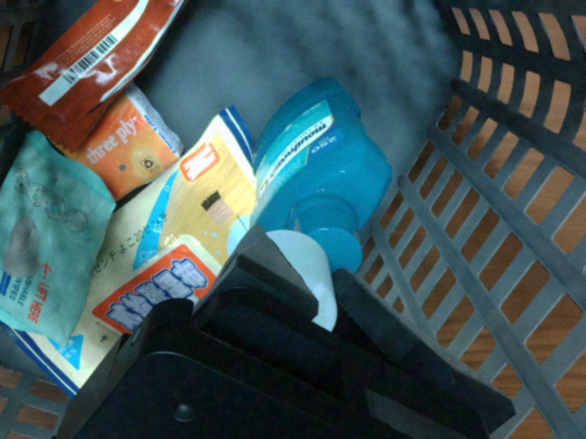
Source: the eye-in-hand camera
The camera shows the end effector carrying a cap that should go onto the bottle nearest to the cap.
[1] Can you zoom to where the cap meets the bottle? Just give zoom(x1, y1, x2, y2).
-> zoom(100, 129, 410, 439)
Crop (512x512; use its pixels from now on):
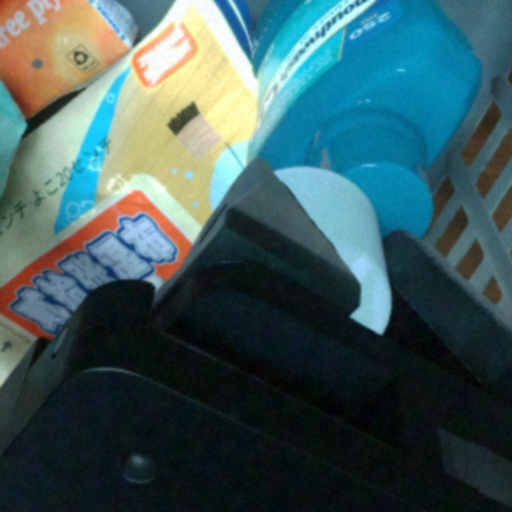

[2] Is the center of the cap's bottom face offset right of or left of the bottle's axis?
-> left

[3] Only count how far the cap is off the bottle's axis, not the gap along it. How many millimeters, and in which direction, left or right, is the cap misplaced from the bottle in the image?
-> 17.0 mm, left

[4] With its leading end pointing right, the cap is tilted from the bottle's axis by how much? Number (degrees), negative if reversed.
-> 1

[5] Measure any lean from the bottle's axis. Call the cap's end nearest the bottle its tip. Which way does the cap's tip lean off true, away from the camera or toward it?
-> Toward

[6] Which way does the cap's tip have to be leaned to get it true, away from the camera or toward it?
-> Away

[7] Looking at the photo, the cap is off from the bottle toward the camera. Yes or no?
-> Yes

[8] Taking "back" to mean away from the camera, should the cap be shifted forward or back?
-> back
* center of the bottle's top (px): (377,214)
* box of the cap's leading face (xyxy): [223, 164, 378, 291]
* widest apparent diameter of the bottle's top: 115 px
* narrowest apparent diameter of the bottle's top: 97 px
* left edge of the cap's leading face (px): (224,239)
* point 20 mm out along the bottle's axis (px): (386,264)
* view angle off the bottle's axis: 31°
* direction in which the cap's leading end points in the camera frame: [-0.04, -0.51, 0.86]
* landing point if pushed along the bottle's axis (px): (299,205)
